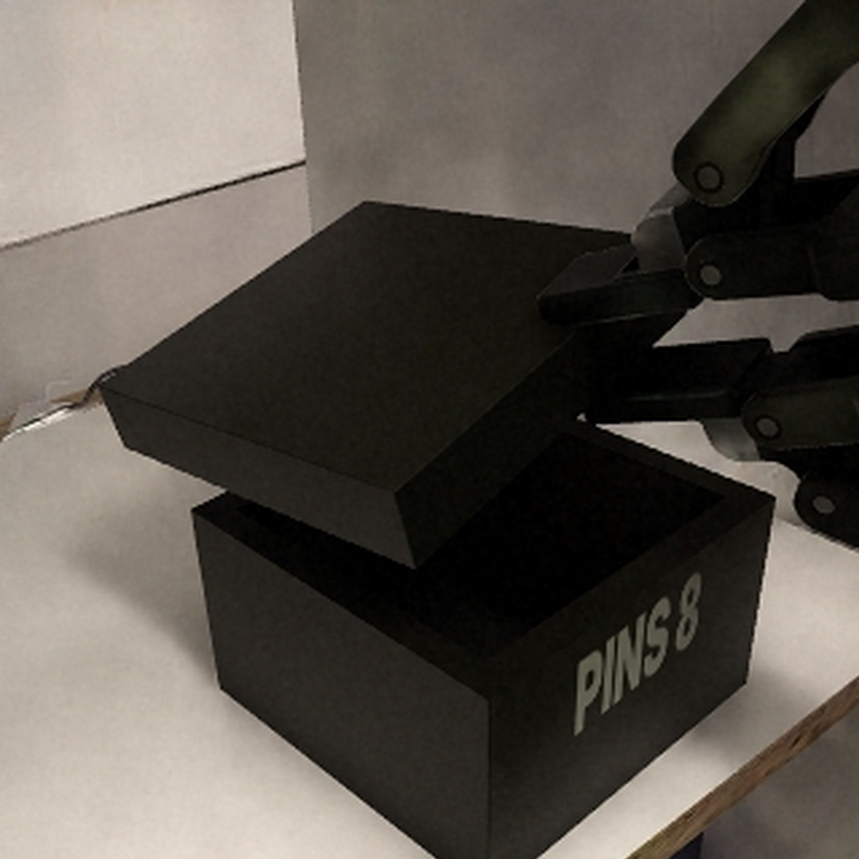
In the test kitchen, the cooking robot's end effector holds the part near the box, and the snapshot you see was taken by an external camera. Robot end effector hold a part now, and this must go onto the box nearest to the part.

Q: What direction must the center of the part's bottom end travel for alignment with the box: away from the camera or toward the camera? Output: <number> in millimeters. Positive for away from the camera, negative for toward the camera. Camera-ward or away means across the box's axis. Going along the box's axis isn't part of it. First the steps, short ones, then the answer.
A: Leading end at (394, 382), box at (475, 503)
Gap along the axis ≈ 25.1 mm
Pushed straight on, it lands at (398, 471)
Its miss has a component of 33.4 px away from the camera
Scale that way ≈ 2.09 px/mm
Offset = 33.4 / 2.09 = 16.0 mm
So: -16.0
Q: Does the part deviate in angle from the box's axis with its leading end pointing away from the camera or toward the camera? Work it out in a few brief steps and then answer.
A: If it were straight, the part would be seen about 64° from end-on
It's seen about 59° from end-on
Its back end leans 64 - 59 = 5° toward the camera, so its leading end points away from the camera
So: away
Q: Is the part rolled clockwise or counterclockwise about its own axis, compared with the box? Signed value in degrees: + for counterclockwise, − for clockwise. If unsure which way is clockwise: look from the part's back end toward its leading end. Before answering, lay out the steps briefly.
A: Across its leading end, its midline runs from (250, 500) to (516, 282)
Matched to the box, that would run from (240, 495) to (527, 284)
So it's rolled about 4° counterclockwise
So: +4
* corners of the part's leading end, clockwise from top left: (122, 447), (379, 258), (688, 312), (416, 569)
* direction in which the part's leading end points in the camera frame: [0.26, 0.76, 0.59]
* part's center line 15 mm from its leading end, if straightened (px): (391, 325)
